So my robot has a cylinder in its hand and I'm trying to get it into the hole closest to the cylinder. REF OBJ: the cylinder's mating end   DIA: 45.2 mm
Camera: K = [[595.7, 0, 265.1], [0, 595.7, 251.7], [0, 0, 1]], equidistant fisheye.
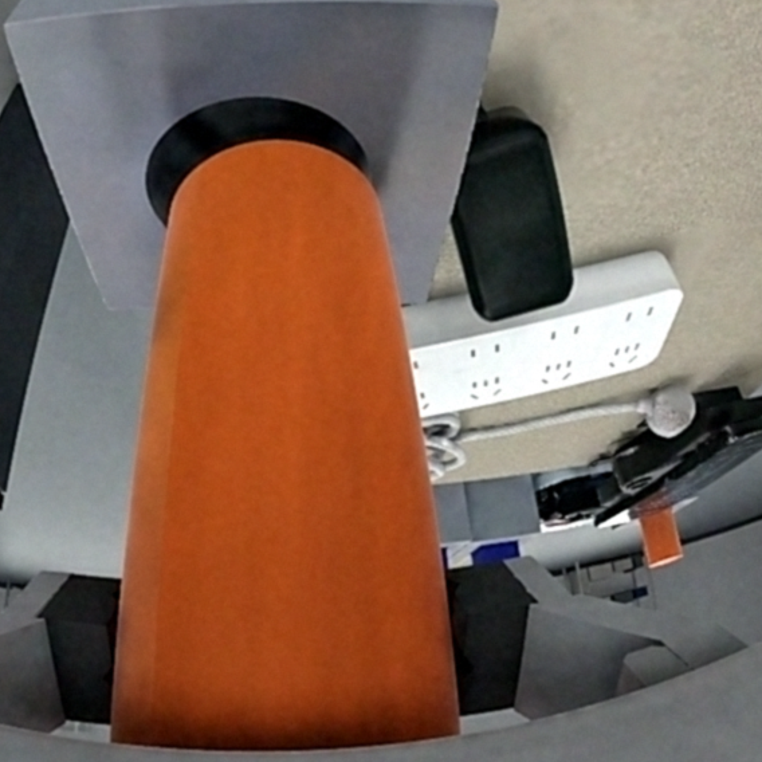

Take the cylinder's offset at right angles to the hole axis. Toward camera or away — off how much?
4 mm away from the camera.

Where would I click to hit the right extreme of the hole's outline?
(371, 188)

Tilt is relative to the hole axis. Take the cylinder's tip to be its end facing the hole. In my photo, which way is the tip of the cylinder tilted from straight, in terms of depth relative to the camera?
Away from the camera

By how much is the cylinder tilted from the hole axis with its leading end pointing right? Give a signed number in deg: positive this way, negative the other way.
0

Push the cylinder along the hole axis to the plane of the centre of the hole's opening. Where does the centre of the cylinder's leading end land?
(275, 203)

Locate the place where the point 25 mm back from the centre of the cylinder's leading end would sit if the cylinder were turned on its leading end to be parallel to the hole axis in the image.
(278, 321)

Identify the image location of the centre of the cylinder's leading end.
(275, 224)

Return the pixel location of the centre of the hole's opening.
(258, 189)

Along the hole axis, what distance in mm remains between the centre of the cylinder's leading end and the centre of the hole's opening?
7 mm
